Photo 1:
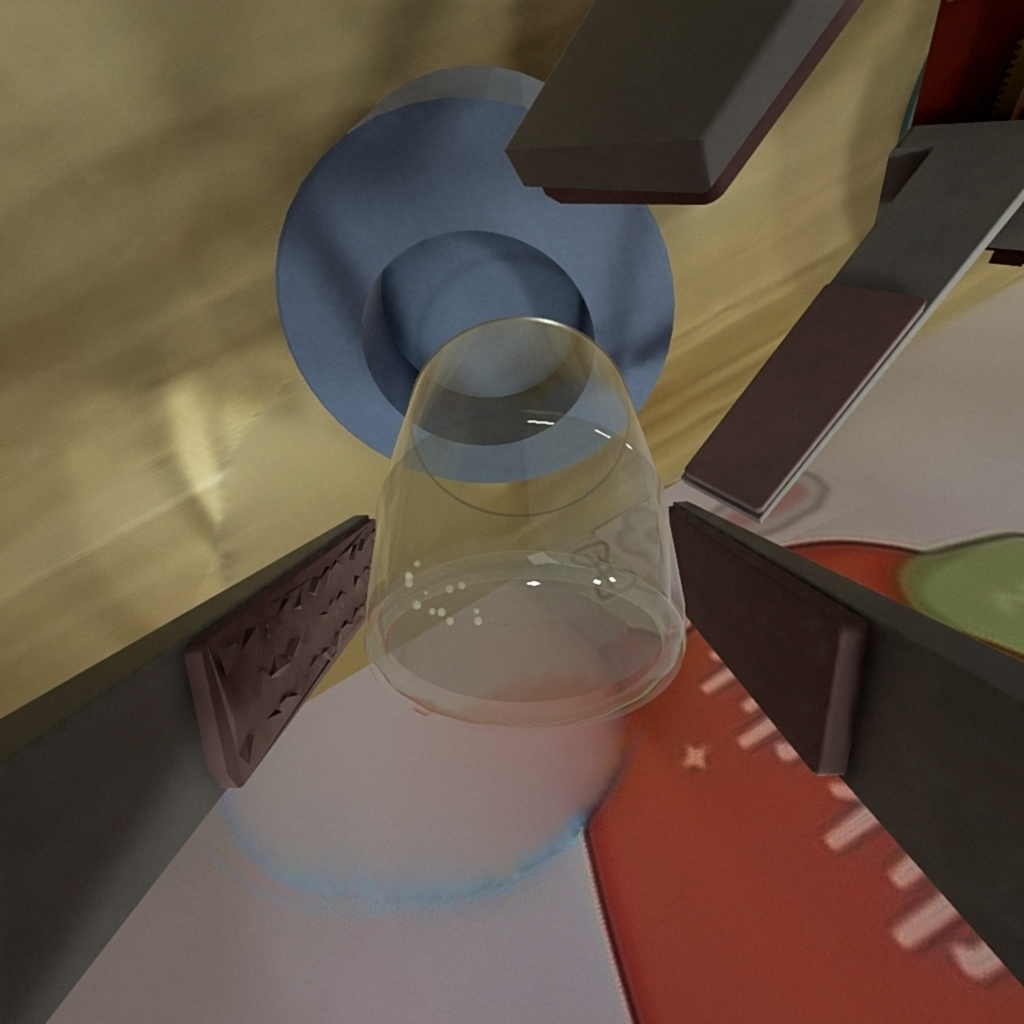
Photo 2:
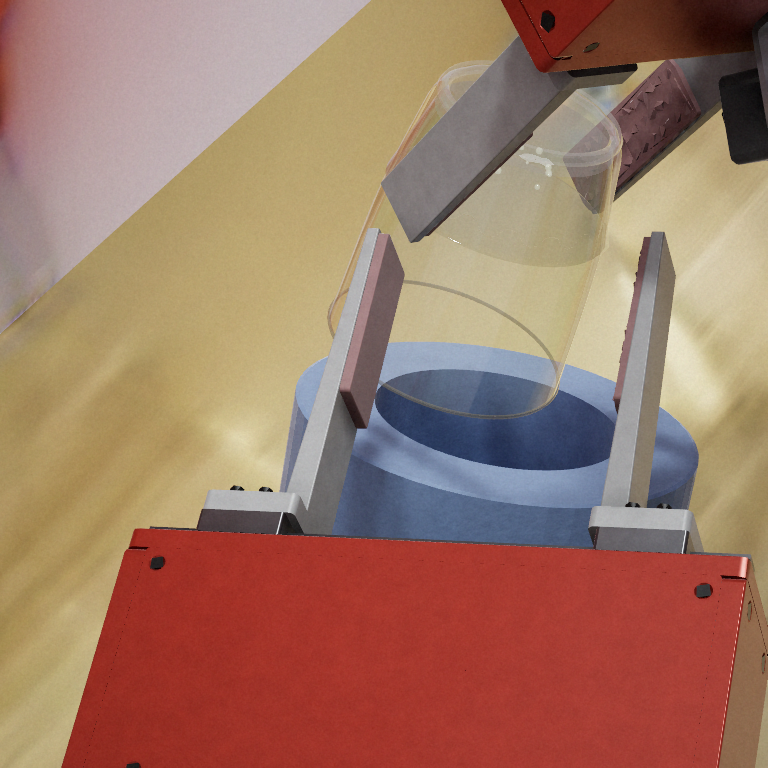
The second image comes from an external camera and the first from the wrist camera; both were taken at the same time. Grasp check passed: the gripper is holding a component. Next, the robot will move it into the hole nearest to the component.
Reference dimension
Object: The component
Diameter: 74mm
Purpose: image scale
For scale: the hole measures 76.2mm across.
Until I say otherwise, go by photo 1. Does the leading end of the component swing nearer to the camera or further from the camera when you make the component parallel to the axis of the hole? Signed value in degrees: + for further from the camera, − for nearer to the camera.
-12.4
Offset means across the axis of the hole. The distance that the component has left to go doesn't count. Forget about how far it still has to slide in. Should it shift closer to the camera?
Yes
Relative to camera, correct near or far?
Near
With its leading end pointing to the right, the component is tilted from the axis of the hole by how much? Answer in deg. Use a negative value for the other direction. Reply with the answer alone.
0.8
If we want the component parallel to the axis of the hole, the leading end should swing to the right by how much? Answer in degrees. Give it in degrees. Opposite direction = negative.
-0.8
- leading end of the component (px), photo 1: [519, 433]
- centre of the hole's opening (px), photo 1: [479, 362]
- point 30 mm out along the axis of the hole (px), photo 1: [474, 421]
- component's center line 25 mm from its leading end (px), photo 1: [520, 476]
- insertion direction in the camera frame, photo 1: [0.00, -0.80, 0.60]
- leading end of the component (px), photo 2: [443, 348]
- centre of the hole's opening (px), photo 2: [497, 417]
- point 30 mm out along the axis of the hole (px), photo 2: [514, 327]
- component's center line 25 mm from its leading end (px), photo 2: [468, 279]
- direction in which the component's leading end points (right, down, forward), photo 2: [-0.29, 0.82, 0.50]
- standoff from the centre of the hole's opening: 18.6 mm
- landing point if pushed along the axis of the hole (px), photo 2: [433, 404]
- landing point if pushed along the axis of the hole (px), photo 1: [518, 399]
